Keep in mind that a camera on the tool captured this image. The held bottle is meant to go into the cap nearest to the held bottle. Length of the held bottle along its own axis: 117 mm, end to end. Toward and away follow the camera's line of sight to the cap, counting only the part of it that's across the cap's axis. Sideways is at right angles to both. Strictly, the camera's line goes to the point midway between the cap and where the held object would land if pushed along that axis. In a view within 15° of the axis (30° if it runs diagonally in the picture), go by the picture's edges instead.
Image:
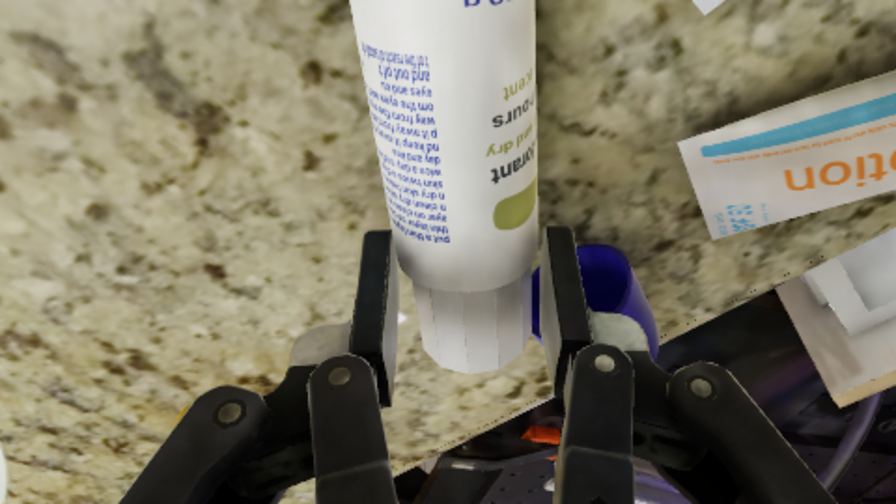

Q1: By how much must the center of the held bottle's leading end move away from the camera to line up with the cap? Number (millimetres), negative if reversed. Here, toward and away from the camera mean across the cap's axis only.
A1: 0
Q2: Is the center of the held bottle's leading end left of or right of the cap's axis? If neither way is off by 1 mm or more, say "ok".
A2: Left
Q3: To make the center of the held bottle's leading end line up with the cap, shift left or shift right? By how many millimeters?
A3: Right, 31 mm
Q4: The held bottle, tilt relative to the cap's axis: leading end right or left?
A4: Left
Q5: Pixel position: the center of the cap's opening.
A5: (575,289)
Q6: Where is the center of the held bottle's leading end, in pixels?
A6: (476,329)
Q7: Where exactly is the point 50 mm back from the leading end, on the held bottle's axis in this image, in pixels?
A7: (463,193)
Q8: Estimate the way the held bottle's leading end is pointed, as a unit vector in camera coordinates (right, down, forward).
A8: [0.00, 0.78, 0.62]
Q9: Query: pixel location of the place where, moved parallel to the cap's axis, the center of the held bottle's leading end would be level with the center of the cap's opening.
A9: (493,350)
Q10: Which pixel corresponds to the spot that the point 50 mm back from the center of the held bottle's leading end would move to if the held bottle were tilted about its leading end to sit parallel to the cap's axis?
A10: (383,217)
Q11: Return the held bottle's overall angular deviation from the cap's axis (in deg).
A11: 24°
